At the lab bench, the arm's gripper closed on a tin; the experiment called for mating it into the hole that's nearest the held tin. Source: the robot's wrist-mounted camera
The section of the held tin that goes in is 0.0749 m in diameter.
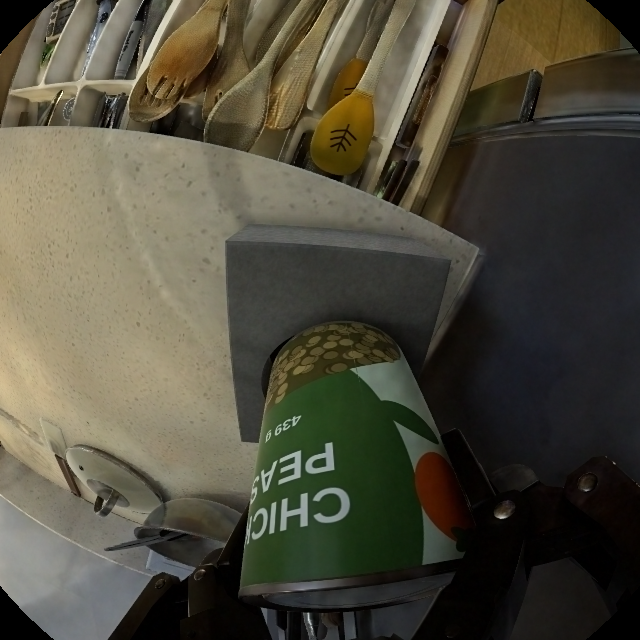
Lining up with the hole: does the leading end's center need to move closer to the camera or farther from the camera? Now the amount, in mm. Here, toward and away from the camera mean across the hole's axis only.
Farther, 4.9 mm

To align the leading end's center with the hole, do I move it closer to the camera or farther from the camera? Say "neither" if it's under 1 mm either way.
Farther

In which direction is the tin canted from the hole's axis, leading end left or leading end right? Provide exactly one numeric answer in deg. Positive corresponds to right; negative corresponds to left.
1

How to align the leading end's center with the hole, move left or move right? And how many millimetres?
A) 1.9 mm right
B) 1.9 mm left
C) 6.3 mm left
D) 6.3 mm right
C

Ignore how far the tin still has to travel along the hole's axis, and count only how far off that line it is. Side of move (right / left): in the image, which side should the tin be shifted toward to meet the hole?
Left

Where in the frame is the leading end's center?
[339, 380]

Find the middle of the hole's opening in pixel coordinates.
[328, 386]

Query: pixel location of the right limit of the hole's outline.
[394, 375]

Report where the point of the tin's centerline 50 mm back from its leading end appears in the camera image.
[349, 455]

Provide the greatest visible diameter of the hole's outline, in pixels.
134 px

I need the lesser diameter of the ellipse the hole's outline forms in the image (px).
103 px

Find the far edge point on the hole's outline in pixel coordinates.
[335, 429]

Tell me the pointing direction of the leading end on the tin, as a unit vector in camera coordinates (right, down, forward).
[-0.03, -0.46, 0.89]

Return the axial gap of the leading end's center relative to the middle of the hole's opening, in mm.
2.6 mm

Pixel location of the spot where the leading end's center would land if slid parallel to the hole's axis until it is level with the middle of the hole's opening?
[339, 377]
